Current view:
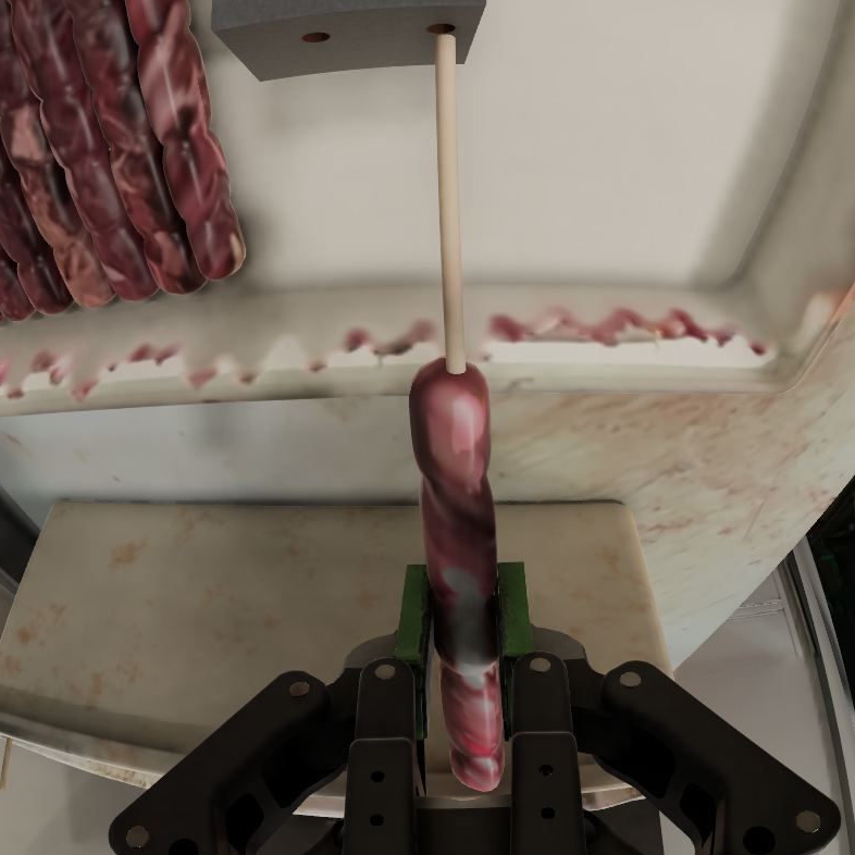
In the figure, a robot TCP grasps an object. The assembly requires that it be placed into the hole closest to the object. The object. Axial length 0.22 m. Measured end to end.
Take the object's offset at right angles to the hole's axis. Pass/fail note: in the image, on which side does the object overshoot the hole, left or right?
Right
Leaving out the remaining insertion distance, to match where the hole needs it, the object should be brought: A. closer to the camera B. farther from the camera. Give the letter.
A
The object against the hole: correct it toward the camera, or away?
toward the camera
